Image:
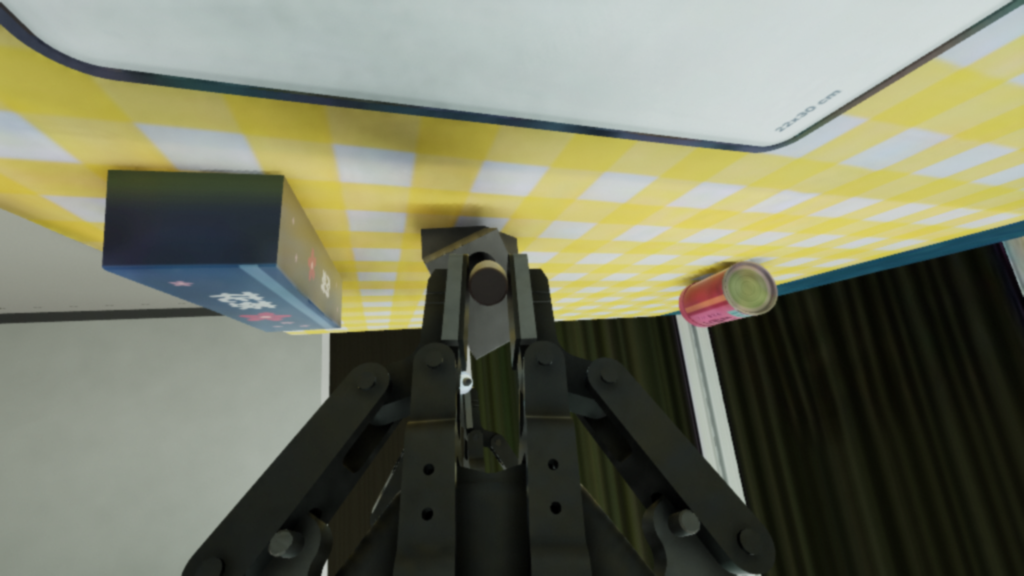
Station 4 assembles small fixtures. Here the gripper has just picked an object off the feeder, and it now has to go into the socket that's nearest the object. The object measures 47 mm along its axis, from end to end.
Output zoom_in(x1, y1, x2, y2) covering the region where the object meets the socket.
zoom_in(450, 210, 570, 330)
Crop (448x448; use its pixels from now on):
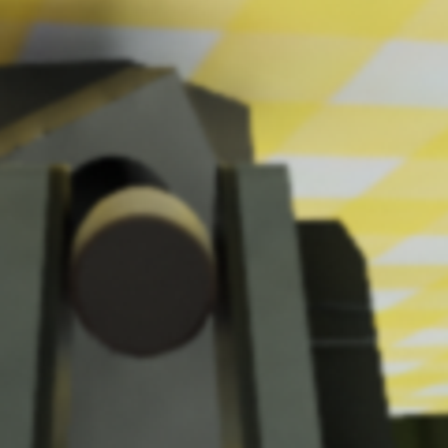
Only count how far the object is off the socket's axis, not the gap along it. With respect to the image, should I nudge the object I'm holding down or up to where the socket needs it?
up
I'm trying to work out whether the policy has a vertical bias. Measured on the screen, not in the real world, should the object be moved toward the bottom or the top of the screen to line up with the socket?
Top
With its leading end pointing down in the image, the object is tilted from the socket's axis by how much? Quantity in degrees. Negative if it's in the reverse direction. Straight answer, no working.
+4
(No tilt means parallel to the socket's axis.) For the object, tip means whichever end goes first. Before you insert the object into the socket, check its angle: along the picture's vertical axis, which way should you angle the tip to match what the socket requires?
Up
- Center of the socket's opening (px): [113, 218]
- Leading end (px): [141, 250]
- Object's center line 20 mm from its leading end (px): [141, 262]
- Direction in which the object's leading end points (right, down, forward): [-0.06, -0.09, 0.99]
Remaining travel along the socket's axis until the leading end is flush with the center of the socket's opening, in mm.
Hard to tell when looking along the axis: probably 12 to 32 mm. A look from the side would help.
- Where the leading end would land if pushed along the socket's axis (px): [114, 234]
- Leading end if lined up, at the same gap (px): [140, 231]
